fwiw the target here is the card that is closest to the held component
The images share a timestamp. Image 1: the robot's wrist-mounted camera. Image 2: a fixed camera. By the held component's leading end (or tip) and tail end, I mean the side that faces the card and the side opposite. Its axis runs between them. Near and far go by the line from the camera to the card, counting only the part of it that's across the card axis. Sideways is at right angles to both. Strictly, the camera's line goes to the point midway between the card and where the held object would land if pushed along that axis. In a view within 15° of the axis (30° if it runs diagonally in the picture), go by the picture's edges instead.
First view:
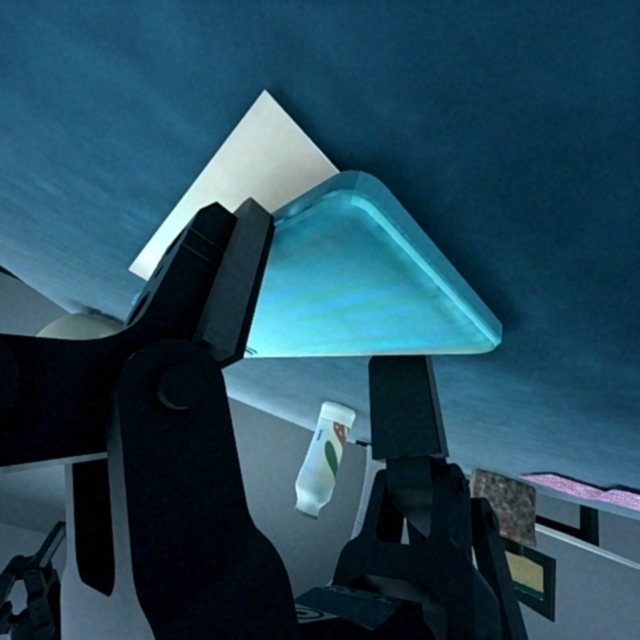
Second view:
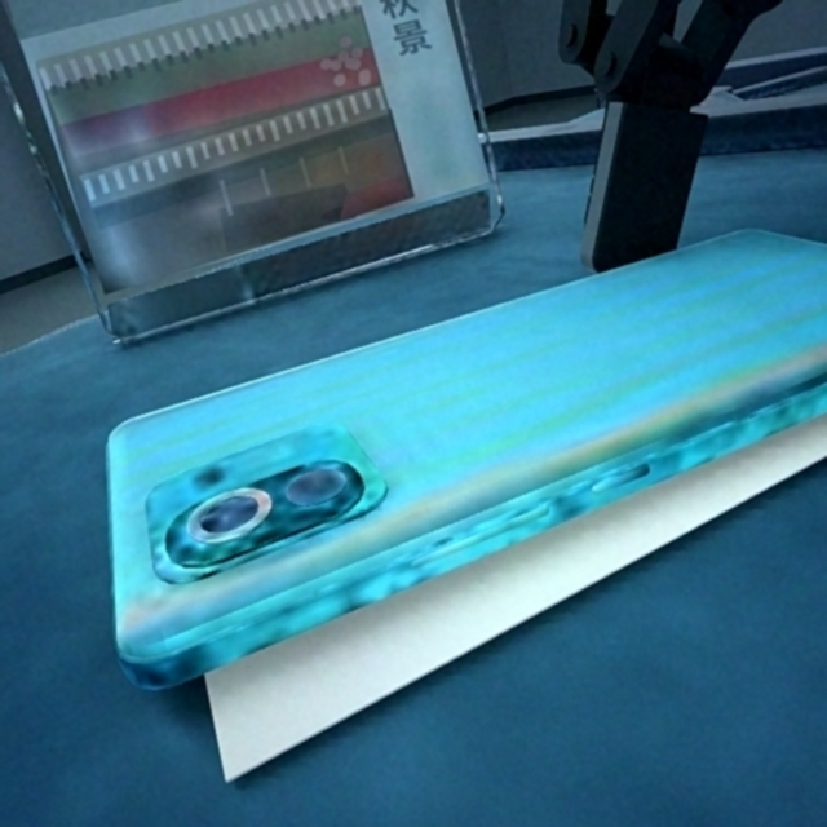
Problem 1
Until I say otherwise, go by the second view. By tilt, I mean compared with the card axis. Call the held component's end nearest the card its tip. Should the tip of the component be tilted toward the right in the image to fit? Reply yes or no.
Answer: yes

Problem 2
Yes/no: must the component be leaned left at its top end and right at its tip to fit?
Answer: yes

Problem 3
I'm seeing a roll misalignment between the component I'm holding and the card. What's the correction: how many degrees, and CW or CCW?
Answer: 2° CCW

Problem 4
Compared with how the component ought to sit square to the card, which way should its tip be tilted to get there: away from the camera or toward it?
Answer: Toward it

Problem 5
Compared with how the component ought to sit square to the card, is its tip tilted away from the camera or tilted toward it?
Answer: Away from the camera
